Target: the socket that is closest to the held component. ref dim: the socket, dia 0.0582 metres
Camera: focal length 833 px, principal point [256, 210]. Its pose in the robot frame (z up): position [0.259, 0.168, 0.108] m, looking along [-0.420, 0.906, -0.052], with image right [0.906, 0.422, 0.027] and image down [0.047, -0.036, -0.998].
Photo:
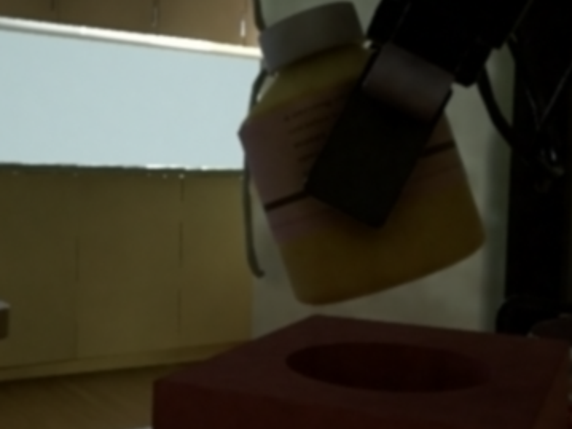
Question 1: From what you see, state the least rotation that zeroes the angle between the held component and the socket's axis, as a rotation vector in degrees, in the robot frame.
[-5, 20, 0]
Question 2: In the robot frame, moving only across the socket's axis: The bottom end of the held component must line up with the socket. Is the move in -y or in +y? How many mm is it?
+y, 4.0 mm
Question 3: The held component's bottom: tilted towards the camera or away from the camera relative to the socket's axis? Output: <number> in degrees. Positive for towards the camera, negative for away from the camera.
0
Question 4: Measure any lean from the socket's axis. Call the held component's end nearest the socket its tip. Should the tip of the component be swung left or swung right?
It should be swung left.
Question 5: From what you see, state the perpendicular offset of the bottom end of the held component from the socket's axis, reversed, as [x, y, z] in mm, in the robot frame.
[-1.5, 4.0, 0.0]
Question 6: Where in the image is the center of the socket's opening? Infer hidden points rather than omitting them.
[388, 364]
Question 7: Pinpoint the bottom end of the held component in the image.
[392, 276]
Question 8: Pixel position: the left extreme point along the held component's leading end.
[302, 305]
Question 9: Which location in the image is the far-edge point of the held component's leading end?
[393, 266]
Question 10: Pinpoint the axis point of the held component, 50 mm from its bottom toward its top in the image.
[333, 104]
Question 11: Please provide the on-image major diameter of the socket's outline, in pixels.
209 px
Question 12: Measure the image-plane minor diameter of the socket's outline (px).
48 px
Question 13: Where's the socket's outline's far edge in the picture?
[389, 343]
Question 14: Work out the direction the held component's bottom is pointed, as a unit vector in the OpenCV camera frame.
[0.32, 0.95, -0.01]
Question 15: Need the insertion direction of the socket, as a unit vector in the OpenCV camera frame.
[-0.03, 1.00, 0.05]
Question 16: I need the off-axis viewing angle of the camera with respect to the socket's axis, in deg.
77°
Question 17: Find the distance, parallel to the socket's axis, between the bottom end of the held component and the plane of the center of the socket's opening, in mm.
25.2 mm
